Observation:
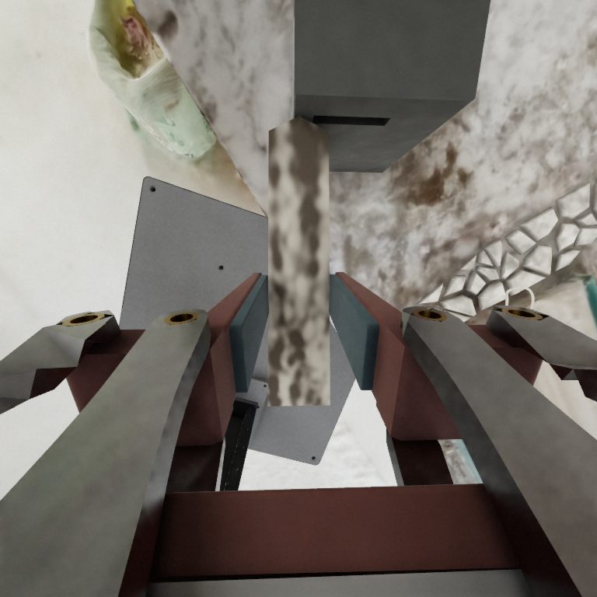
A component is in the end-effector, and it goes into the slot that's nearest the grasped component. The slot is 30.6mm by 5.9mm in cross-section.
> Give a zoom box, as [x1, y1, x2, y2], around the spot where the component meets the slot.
[140, 80, 420, 360]
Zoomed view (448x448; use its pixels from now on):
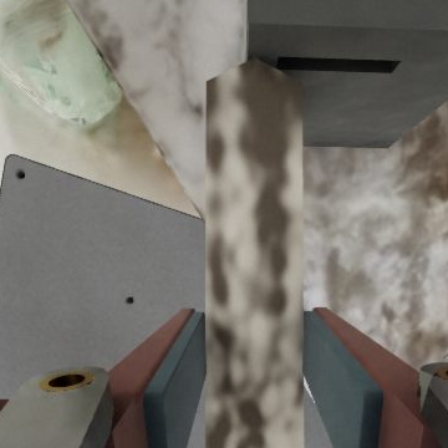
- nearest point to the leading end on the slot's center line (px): (337, 65)
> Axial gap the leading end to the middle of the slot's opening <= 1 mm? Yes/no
yes
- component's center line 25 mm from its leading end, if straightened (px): (253, 168)
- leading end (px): (254, 58)
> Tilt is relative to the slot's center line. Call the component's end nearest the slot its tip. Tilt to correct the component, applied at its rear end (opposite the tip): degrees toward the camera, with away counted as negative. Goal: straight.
5°
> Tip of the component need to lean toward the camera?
No
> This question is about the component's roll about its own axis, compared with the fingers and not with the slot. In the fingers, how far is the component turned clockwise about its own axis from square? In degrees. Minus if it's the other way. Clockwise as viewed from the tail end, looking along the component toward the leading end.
0
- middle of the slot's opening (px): (337, 65)
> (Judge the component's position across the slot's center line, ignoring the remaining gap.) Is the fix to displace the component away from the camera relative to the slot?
Yes
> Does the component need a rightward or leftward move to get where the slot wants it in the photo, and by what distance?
Rightward, 20.7 mm
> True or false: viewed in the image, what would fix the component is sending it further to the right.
True
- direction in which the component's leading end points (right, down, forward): [0.00, -0.95, -0.30]
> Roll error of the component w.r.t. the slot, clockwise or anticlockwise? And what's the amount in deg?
1 degree anticlockwise
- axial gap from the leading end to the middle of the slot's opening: 0.02 cm
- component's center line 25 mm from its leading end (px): (254, 170)
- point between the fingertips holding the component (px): (254, 342)
